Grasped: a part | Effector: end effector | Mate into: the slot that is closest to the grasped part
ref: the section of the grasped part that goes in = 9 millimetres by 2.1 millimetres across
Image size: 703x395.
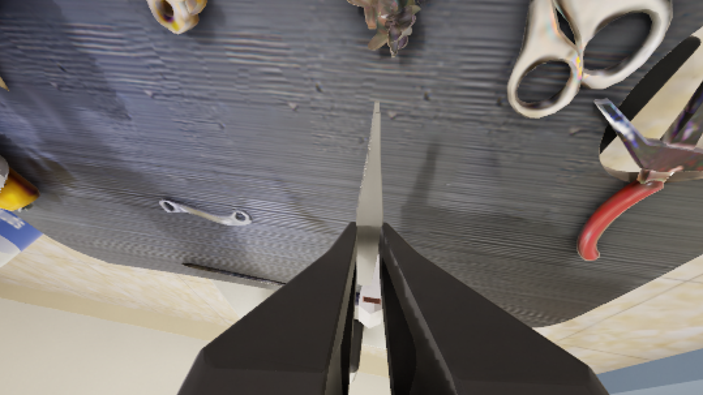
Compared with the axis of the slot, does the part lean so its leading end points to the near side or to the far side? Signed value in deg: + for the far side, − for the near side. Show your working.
Leading end at (364, 283)
50 mm back along its center line: (367, 242)
If it were straight, that would be at (366, 233)
The difference has a component of 8.0 px to the near side
At about 1.8 px/mm, that's 8.0 / 1.8 = 4.4 mm
Its back end leans asin(4.4 / 50) = 5° that way, so its leading end points to the far side
Answer: 5
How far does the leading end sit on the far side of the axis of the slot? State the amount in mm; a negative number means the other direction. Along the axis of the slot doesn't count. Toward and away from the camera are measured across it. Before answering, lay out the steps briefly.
Leading end at (364, 283), slot at (371, 300)
Gap along the axis ≈ 16.1 mm
Pushed straight in, it lands at (364, 295)
Its miss has a component of 4.2 px to the far side
Scale that way ≈ 1.52 px/mm
Offset = 4.2 / 1.52 = 2.8 mm
Answer: 2.8
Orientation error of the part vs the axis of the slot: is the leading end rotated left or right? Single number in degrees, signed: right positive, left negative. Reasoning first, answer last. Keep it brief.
Leading end at (364, 283)
50 mm back along its center line: (367, 242)
If it were straight, that would be at (366, 233)
The difference has a component of 1.5 px right
At about 2.22 px/mm, that's 1.5 / 2.22 = 0.7 mm
Its back end leans asin(0.7 / 50) = 1° that way, so its leading end points left
Answer: -1
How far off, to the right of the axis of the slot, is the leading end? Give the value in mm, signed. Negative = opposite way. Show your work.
Leading end at (364, 283), slot at (371, 300)
Gap along the axis ≈ 16.1 mm
Pushed straight in, it lands at (364, 295)
Its miss has a component of 7.6 px left
Scale that way ≈ 1.56 px/mm
Offset = 7.6 / 1.56 = 4.9 mm
Answer: -4.9
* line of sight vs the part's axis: 21°
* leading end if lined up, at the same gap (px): (372, 289)
